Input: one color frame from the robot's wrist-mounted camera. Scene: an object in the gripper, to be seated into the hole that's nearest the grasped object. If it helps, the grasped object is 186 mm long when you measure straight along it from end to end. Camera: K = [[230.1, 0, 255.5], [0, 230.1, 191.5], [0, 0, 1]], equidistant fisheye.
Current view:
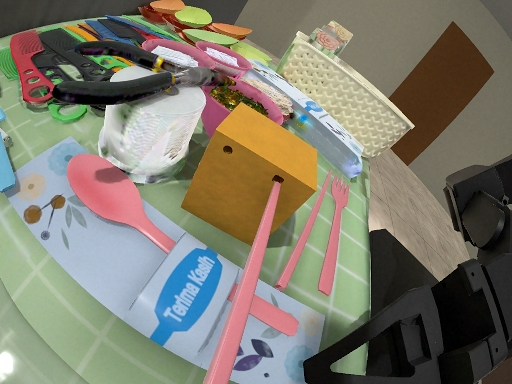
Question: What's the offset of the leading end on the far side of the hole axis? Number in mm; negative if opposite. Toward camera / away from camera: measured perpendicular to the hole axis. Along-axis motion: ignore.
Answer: 3
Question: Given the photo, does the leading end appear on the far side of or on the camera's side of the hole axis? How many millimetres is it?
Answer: 3 mm to the far side
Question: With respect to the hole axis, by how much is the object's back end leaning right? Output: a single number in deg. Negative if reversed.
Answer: -1
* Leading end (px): (277, 184)
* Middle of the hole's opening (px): (277, 179)
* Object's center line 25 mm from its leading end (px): (266, 220)
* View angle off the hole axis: 36 degrees
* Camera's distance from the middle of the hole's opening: 11.0 cm
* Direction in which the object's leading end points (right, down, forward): [0.24, -0.61, 0.76]
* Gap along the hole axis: 0 mm
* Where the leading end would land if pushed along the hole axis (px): (277, 184)
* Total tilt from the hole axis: 1 degree
